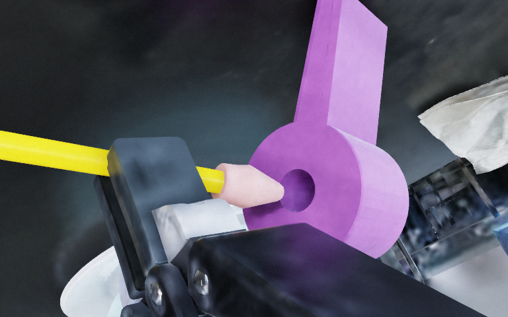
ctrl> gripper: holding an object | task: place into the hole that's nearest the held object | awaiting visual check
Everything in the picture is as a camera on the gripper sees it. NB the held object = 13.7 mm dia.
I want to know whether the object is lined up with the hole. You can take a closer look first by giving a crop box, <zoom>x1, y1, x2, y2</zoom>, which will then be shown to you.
<zoom>180, 100, 350, 270</zoom>
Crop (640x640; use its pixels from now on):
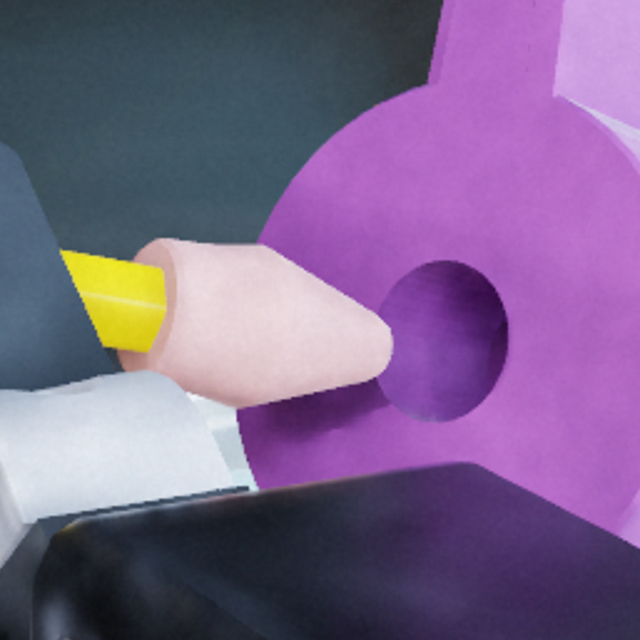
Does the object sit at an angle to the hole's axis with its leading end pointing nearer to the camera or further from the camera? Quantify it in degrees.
21° nearer
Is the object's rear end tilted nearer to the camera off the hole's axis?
No
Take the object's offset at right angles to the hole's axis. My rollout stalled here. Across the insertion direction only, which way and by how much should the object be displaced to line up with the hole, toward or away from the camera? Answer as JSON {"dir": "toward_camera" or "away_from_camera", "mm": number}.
{"dir": "away_from_camera", "mm": 1}
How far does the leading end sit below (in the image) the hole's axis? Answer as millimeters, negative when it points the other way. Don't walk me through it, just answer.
+2
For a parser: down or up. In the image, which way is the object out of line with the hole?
down
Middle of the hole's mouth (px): [438, 341]
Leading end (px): [376, 348]
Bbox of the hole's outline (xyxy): [371, 260, 508, 422]
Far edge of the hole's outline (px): [373, 327]
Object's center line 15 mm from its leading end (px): [224, 322]
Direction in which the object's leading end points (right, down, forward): [0.86, 0.17, 0.48]
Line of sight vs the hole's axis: 34°
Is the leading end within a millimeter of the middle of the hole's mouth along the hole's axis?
No
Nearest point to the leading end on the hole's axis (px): [374, 327]
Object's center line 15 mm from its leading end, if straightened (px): [267, 326]
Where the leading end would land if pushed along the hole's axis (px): [440, 361]
